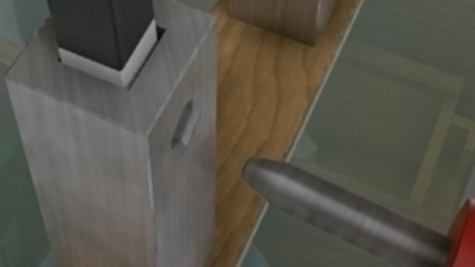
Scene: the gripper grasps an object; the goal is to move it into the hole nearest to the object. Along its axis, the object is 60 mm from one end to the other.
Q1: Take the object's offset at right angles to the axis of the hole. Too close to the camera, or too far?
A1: Too far.
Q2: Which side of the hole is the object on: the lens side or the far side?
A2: the far side
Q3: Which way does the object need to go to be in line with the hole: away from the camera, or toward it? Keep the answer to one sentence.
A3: It needs to go toward the camera.
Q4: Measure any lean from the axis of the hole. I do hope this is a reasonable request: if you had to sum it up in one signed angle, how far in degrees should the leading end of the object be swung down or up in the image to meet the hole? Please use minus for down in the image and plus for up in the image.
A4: -2.6°
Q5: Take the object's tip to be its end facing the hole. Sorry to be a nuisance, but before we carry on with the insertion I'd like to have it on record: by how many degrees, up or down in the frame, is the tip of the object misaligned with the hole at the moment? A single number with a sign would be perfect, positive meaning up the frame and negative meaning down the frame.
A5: +2.6°
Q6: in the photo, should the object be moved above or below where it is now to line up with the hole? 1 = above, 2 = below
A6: 1
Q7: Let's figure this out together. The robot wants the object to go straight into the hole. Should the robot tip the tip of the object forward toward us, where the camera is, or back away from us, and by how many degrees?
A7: Back away from us, 4.4 degrees.
